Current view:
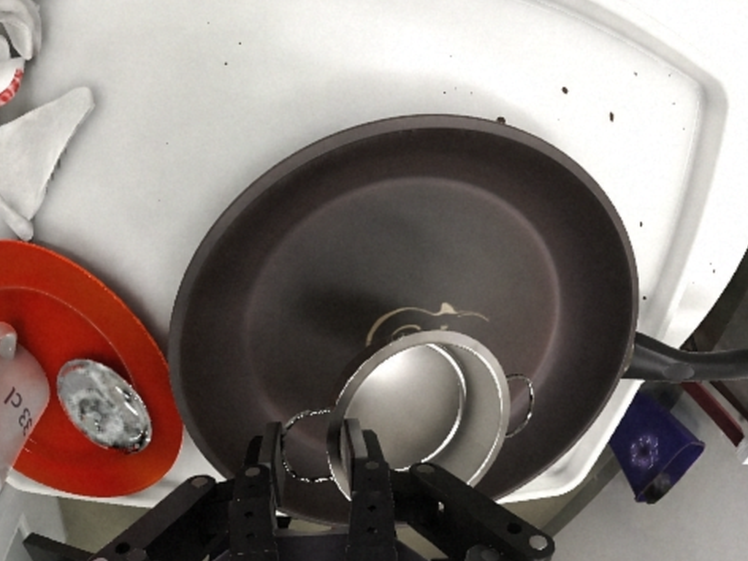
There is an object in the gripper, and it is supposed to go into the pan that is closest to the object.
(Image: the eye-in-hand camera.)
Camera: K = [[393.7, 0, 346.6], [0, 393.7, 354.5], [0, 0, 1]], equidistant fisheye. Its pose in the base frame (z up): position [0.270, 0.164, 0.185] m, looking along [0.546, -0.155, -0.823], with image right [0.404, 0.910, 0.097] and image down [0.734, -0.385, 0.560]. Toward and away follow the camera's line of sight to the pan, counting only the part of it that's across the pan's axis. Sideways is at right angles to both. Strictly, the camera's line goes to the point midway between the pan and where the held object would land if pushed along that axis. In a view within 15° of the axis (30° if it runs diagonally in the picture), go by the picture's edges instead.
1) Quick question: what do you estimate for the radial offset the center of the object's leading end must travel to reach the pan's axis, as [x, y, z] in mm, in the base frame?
[18.7, 19.2, 0.0]

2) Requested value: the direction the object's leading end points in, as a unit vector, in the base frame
[0.24, -0.31, -0.92]

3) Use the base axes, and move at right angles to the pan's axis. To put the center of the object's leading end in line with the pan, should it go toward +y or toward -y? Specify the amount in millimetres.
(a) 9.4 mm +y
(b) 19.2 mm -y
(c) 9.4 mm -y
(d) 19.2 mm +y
d

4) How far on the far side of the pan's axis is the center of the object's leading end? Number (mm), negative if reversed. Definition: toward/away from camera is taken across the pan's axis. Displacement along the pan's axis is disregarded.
-17.8

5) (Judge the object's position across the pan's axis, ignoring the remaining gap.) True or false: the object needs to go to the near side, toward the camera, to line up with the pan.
False

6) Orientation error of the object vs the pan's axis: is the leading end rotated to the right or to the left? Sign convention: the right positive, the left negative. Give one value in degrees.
-17.4

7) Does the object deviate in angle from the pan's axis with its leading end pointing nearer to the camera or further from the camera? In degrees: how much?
further, 15.5 degrees

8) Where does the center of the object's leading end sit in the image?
[401, 409]

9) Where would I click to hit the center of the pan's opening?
[433, 394]

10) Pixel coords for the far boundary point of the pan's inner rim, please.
[467, 510]

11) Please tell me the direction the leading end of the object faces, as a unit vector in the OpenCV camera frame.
[-0.28, -0.22, 0.94]

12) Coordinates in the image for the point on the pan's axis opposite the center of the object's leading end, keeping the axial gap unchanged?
[443, 418]

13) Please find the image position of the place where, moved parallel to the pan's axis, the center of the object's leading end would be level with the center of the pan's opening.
[393, 384]

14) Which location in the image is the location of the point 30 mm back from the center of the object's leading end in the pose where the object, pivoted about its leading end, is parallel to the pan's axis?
[413, 451]
